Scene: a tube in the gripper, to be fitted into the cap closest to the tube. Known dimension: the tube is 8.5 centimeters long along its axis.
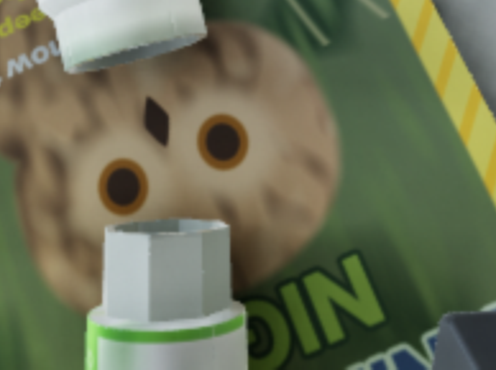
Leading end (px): (166, 225)
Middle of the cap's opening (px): (137, 53)
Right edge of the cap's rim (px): (199, 37)
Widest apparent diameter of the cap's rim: 128 px
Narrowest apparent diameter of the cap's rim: 13 px
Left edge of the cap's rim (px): (74, 70)
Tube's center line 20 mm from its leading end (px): (166, 348)
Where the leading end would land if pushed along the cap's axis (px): (129, 56)
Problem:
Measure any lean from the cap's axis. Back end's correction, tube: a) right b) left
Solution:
a
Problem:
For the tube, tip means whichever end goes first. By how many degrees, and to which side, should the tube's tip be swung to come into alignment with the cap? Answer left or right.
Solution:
13 degrees, left
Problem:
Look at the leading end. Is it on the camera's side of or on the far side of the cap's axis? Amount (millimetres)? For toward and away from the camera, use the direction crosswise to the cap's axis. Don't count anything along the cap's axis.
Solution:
Hard to tell from this view: probably between 13.0 mm to the camera's side and 8.0 mm to the far side. I'd look again from closer, or from another side.
